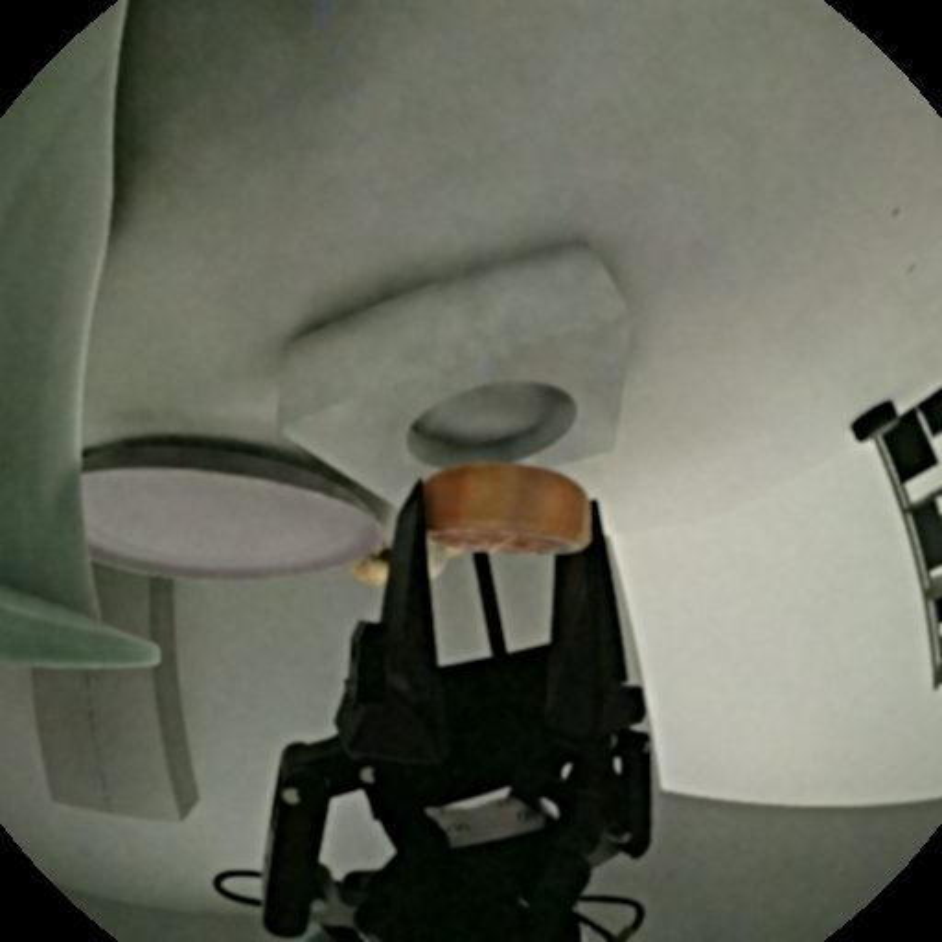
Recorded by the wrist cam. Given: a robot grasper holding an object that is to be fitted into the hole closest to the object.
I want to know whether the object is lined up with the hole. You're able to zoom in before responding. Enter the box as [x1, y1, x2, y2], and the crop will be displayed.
[360, 300, 660, 600]
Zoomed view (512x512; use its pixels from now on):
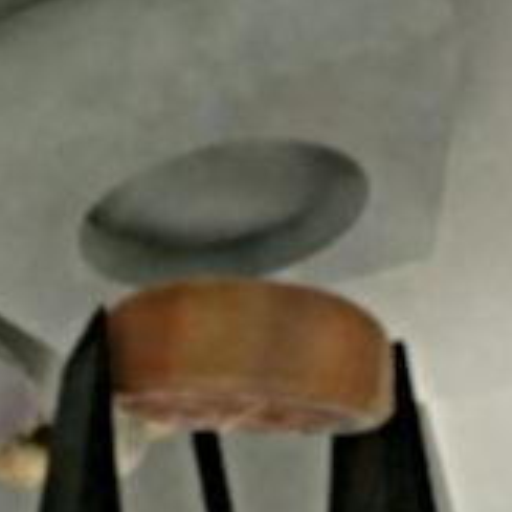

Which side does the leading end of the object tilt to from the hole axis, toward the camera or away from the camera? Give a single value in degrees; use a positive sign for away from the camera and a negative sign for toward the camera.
-3.2

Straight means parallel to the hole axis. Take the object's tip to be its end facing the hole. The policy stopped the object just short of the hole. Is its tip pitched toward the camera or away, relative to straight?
Its tip is pitched toward the camera.

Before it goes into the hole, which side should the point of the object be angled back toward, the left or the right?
It should be angled back toward the left.

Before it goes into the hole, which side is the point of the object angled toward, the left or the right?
It's angled toward the right.

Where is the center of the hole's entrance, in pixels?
(226, 227)

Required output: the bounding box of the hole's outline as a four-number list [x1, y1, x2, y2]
[77, 138, 370, 291]

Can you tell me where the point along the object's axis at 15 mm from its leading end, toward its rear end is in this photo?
(241, 390)

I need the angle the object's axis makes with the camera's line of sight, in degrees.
73.8

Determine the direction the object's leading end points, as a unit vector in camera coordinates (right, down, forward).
[0.08, -0.95, 0.30]

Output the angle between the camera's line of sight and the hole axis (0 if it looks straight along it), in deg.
62.8

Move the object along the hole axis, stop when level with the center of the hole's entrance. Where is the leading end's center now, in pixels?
(227, 229)

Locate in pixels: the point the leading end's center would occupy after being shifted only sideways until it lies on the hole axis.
(245, 311)

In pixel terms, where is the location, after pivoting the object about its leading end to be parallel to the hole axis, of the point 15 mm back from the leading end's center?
(262, 387)
